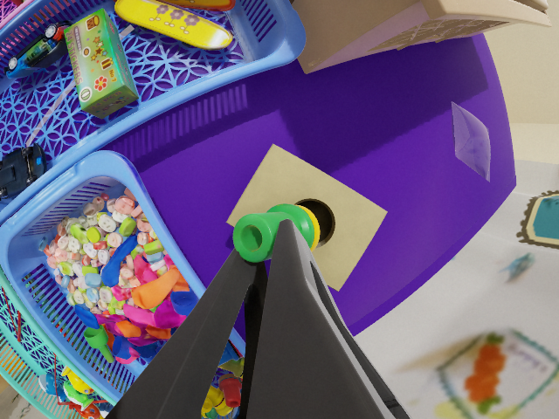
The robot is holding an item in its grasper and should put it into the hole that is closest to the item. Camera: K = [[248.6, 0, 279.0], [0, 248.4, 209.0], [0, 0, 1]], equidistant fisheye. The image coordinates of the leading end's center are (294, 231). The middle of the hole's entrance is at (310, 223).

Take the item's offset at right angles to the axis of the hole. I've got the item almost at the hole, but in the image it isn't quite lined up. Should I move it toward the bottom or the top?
top
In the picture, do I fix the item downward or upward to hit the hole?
Fix it upward in the picture.
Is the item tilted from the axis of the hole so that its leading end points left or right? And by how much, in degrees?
right, 22°
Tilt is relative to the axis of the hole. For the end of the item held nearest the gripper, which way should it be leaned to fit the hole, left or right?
right
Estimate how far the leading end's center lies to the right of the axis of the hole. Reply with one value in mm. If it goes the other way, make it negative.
-6
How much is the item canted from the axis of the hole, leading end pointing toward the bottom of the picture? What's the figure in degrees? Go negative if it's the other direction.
0
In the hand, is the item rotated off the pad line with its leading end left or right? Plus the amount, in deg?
right, 11°
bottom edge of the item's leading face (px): (294, 258)
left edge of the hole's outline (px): (284, 223)
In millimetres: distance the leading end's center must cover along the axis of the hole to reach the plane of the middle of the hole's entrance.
Can't tell exactly when looking along the axis: roughly 9 to 22 mm. A side view would settle it.
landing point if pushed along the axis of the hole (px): (297, 229)
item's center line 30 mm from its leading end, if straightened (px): (288, 238)
